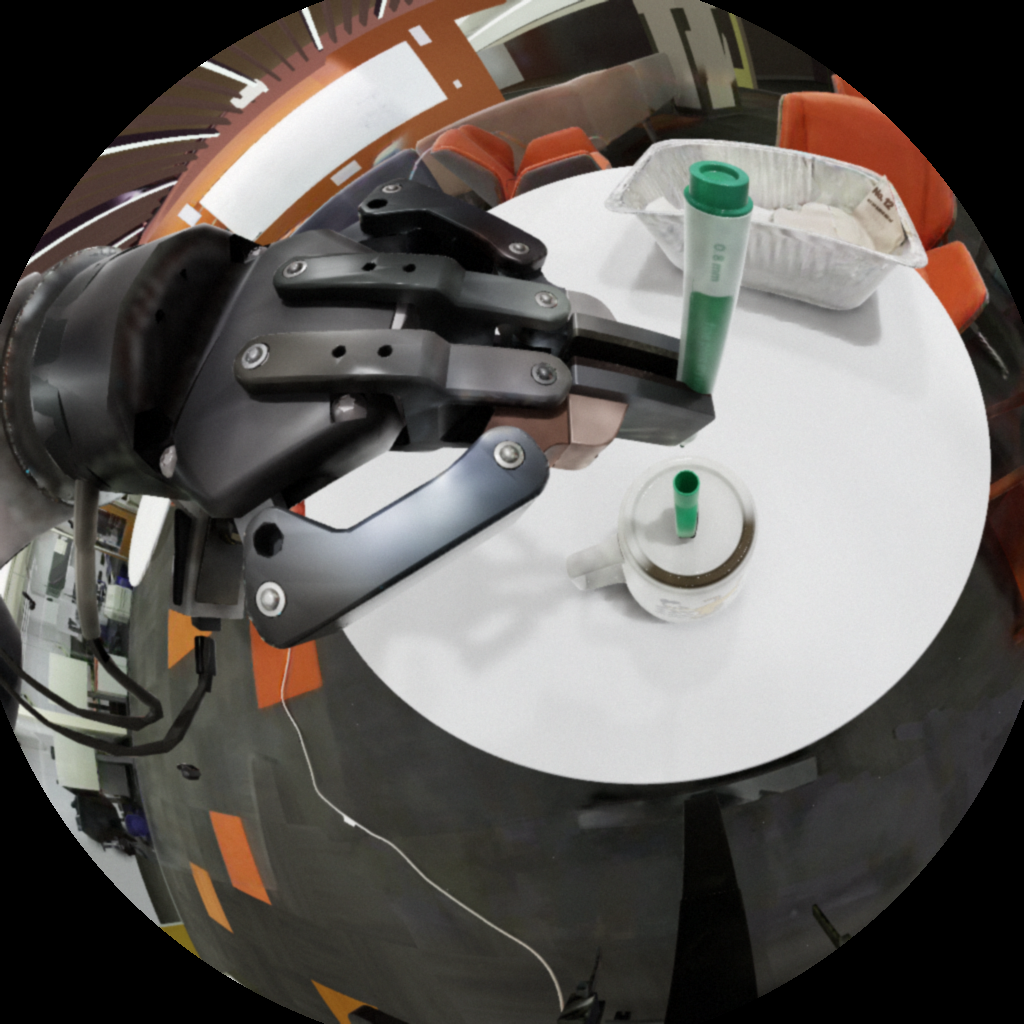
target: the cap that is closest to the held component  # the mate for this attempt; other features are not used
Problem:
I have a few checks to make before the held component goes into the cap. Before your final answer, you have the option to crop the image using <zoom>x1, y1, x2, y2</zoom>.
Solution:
<zoom>630, 410, 730, 510</zoom>
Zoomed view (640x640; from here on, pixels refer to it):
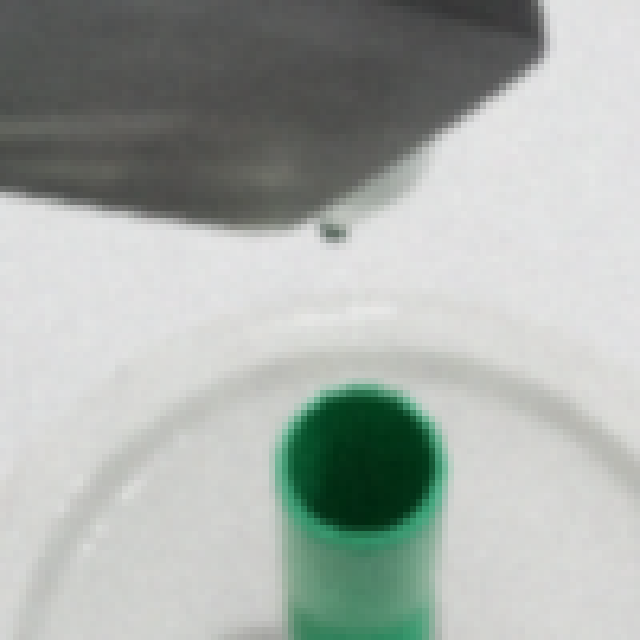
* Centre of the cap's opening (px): [360, 462]
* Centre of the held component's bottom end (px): [330, 240]
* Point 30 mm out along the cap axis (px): [359, 213]
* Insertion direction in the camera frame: [0.41, 0.33, 0.85]
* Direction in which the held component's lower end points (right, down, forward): [0.32, 0.23, 0.92]
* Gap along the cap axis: 15.3 mm
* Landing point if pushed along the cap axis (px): [335, 362]
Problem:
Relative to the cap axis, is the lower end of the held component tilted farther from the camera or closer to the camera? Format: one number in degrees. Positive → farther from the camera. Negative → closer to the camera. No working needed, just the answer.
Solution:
+6
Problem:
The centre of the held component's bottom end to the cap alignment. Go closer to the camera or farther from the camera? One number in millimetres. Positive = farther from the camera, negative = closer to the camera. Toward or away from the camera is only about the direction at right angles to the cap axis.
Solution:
-6.6
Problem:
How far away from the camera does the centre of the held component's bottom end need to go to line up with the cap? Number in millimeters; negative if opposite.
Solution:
-6.6
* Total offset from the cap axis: 6.8 mm
